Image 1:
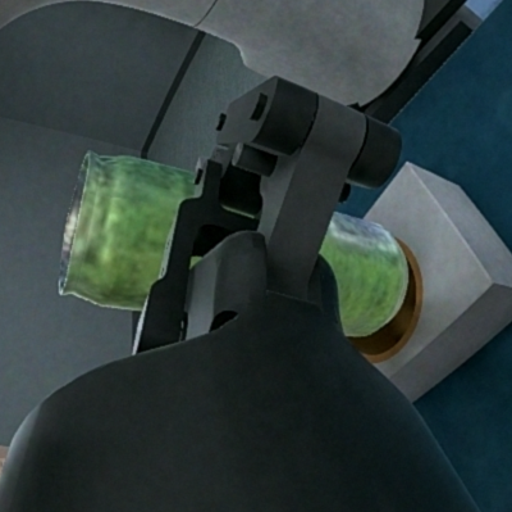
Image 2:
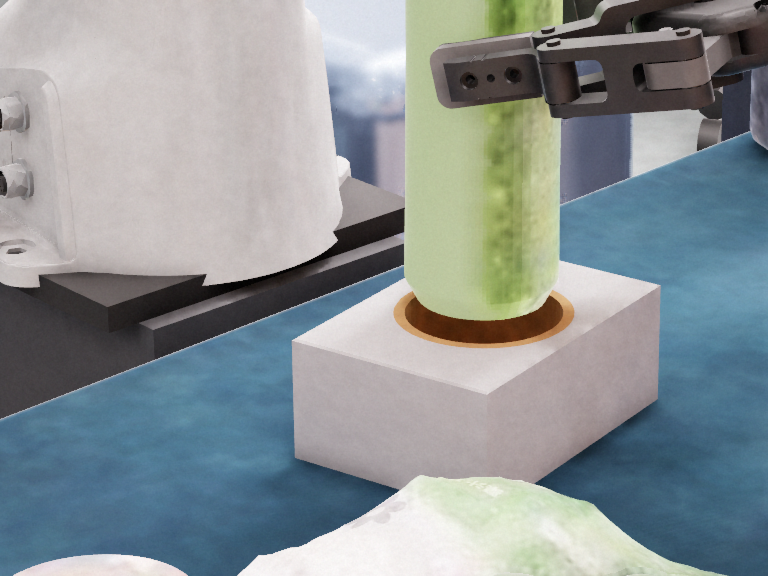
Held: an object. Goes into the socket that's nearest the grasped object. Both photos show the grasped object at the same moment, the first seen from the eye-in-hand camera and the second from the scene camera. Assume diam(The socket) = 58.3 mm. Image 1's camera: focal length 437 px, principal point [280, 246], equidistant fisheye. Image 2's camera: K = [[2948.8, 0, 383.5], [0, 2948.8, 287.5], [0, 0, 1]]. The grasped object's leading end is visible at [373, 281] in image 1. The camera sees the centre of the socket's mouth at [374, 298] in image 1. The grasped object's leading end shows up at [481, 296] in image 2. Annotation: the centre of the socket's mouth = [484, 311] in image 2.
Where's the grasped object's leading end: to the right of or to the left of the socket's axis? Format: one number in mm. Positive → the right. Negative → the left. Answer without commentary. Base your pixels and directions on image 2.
-1
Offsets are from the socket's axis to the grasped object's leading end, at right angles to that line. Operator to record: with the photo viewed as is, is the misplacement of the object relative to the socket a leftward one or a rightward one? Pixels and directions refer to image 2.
Leftward
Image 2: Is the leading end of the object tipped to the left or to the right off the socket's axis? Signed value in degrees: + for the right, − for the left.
-0.7
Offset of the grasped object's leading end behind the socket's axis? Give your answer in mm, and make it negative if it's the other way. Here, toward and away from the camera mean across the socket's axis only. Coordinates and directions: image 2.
9
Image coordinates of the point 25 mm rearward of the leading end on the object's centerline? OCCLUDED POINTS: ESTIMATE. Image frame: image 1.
[336, 274]
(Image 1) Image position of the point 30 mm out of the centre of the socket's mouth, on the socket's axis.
[328, 291]
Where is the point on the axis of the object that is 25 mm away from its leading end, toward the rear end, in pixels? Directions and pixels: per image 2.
[482, 233]
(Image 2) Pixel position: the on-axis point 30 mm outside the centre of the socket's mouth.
[484, 235]
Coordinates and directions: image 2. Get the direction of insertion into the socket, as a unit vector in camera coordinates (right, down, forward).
[0.01, 0.92, 0.38]
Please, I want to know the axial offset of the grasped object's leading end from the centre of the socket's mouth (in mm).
3
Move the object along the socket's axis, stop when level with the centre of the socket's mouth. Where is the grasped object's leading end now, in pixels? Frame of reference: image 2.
[481, 302]
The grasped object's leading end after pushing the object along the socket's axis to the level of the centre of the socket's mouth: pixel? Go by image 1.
[377, 282]
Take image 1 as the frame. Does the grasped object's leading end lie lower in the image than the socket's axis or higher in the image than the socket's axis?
Higher
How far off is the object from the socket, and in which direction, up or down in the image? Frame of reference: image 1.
9 mm up
